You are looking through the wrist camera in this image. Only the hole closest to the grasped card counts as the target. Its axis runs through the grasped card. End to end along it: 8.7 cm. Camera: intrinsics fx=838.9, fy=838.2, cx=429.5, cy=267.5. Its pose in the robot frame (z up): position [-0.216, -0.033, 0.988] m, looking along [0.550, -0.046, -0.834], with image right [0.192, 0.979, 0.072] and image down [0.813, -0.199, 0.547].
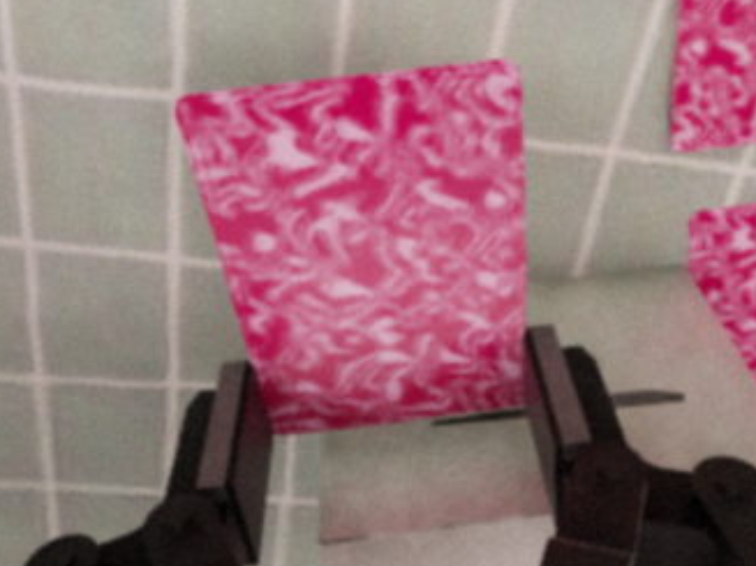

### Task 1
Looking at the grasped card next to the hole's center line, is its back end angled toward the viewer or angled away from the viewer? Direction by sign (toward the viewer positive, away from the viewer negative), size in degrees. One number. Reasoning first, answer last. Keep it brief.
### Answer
Leading end at (400, 422)
50 mm back along its center line: (374, 252)
If it were straight, that would be at (371, 233)
The difference has a component of 17.8 px toward the viewer
At about 2.8 px/mm, that's 17.8 / 2.8 = 6.4 mm
Its back end leans asin(6.4 / 50) = 7° that way, so its leading end points away from the viewer
Answer: 7

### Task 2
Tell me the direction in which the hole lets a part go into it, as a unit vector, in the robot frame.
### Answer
[1.00, -0.10, 0.00]

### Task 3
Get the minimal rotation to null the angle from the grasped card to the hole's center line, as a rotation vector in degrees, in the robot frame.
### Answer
[-1, -7, 1]

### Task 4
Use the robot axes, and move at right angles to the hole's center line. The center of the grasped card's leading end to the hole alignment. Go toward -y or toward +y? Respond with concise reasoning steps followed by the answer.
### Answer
Move to the right ≈ 36.7 mm, along [0.10, 0.99, 0.07]
Move away from the viewer ≈ 13.6 mm, along [0.01, 0.07, -1.00]
y: 36.7 × 0.99 + 13.6 × 0.07 = 37.3 mm
Answer: +y

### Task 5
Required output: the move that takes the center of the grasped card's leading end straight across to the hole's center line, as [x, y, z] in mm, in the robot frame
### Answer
[3.7, 37.4, -11.1]

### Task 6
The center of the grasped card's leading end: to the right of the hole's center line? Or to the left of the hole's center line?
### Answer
Left

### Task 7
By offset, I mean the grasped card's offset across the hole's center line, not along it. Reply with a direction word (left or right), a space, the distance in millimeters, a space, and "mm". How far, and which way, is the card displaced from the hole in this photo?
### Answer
left 36.7 mm

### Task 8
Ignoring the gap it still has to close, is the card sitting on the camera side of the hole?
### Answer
Yes
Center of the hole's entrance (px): (556, 406)
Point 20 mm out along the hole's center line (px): (555, 343)
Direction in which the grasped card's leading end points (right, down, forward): [0.07, 0.75, 0.65]
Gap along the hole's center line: 11.7 mm
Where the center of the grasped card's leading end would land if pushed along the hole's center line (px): (406, 458)
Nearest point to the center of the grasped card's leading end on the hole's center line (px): (555, 370)
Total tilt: 7°
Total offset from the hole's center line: 39.2 mm
